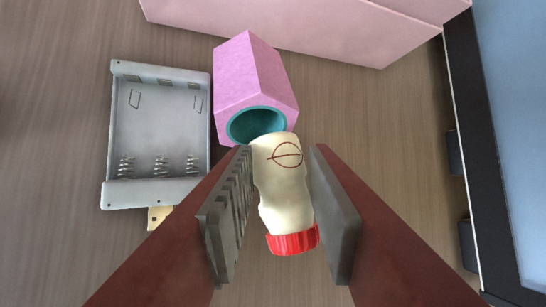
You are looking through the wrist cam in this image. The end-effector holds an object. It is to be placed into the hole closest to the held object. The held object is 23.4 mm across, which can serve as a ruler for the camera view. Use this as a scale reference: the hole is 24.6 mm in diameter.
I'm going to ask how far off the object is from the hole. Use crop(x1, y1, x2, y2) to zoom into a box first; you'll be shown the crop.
crop(140, 60, 340, 260)
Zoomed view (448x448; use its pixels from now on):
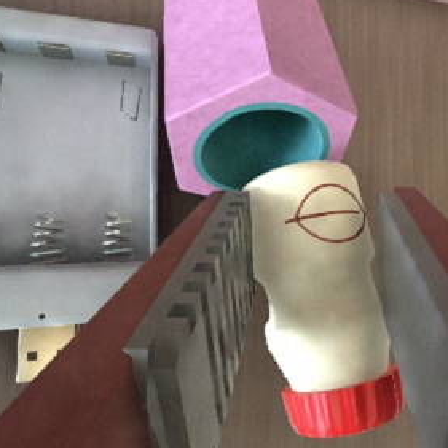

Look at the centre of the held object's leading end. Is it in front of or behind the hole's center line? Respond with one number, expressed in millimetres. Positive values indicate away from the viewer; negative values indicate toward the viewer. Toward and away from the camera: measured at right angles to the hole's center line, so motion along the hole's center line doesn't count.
4

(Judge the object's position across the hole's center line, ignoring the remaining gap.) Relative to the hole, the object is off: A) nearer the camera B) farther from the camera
B

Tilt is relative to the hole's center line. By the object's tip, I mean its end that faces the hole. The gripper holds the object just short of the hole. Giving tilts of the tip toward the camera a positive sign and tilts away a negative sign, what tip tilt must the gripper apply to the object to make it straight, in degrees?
-17°

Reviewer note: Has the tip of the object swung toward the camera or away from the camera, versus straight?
The tip has swung 17° toward the camera.

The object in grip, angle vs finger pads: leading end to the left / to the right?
Left

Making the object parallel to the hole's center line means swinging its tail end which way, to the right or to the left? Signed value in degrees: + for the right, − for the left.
-1

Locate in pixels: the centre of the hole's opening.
(263, 155)

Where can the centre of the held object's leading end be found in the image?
(295, 180)

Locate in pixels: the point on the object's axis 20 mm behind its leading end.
(317, 278)

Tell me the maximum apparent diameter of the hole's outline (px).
123

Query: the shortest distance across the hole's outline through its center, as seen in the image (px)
81

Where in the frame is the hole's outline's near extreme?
(252, 110)

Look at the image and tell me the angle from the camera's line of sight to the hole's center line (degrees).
50

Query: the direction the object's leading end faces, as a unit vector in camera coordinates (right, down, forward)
[-0.21, -0.95, 0.25]

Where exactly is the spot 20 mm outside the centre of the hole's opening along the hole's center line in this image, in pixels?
(278, 243)

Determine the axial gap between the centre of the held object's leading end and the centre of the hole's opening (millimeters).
5

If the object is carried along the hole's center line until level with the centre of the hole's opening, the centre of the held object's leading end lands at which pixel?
(291, 161)

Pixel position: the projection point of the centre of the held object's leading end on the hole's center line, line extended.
(266, 174)
